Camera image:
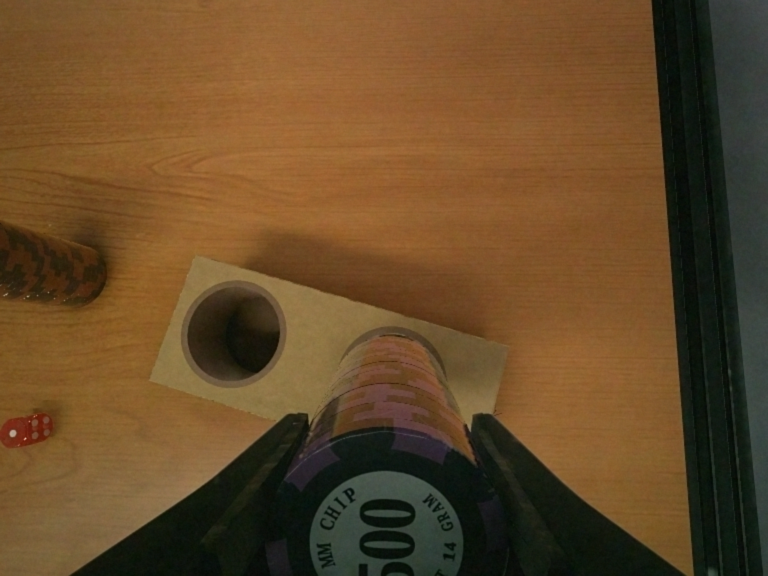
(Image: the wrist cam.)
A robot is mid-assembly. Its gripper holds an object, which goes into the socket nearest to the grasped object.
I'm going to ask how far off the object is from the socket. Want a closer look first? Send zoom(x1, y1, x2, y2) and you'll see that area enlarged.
zoom(170, 176, 570, 576)
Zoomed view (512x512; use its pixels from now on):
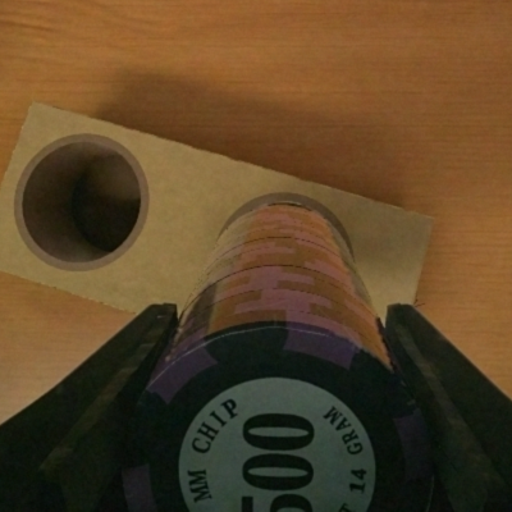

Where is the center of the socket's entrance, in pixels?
(283,263)

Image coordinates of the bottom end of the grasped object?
(281,277)

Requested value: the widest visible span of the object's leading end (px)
146 px

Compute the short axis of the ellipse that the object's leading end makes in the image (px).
141 px

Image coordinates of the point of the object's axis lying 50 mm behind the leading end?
(278,385)

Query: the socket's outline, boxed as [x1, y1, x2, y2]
[221, 201, 345, 328]

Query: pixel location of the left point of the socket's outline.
(221,263)

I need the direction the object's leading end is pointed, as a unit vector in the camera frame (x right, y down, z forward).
[0.02, -0.08, 1.00]

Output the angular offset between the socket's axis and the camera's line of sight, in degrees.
6°

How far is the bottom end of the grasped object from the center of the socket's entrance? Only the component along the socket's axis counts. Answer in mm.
Unclear from nearly end-on: probably 34 to 52 mm. A look from the side would help.

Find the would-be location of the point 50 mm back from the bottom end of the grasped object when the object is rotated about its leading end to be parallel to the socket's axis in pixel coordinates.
(275,318)

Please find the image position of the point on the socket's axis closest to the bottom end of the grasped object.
(281,279)

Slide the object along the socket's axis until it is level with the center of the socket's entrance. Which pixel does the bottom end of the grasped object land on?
(283,261)

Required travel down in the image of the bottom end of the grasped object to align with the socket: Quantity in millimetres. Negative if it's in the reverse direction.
+1

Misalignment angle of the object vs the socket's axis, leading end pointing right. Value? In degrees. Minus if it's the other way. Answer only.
-1

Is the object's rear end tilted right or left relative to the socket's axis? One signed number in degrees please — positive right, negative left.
+1

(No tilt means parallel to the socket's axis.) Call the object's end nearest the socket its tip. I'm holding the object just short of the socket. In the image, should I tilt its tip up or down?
Down

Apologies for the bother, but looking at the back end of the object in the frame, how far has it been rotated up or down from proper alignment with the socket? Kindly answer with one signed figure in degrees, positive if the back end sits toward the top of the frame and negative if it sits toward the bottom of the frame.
-13°

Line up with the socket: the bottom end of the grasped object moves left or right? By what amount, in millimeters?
0 mm

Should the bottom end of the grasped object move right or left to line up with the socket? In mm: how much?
0 mm

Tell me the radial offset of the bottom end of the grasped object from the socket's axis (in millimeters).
1 mm
